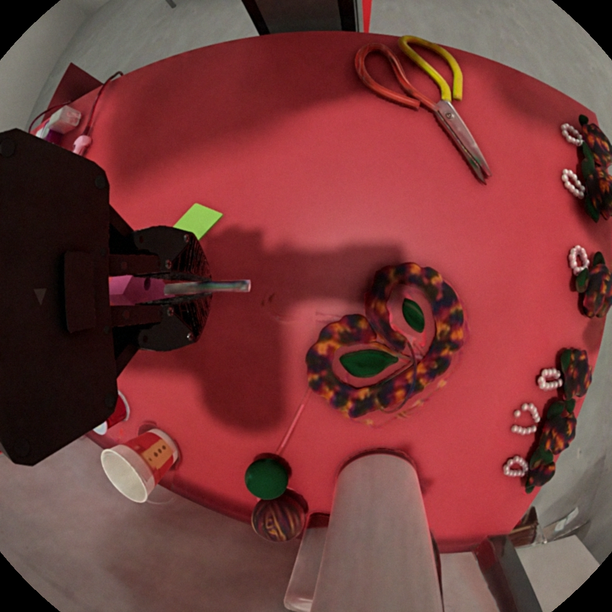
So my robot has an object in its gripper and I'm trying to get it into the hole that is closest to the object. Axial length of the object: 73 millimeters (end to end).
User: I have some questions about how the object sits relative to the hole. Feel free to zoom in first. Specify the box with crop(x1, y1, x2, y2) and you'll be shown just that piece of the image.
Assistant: crop(110, 250, 210, 350)
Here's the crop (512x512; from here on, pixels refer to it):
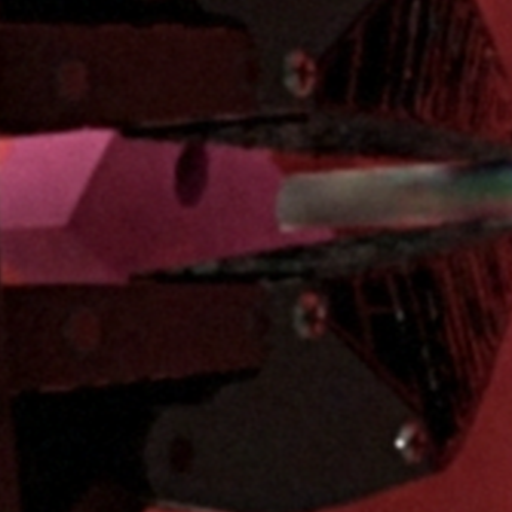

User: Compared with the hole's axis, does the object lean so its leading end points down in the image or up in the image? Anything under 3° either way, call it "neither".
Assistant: neither

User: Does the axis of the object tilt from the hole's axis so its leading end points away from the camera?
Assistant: No

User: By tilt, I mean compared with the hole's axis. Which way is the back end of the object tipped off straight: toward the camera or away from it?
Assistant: The back end is tipped away from the camera.

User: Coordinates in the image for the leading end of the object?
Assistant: (286, 202)

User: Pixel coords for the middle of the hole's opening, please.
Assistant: (191, 172)

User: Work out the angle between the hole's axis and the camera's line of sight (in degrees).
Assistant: 45.8°

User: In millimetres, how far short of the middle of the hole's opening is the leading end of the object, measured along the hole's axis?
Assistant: 23 mm

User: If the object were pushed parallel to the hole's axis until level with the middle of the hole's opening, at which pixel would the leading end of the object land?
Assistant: (185, 205)

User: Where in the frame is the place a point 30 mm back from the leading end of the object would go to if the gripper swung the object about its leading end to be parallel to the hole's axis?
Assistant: (438, 198)
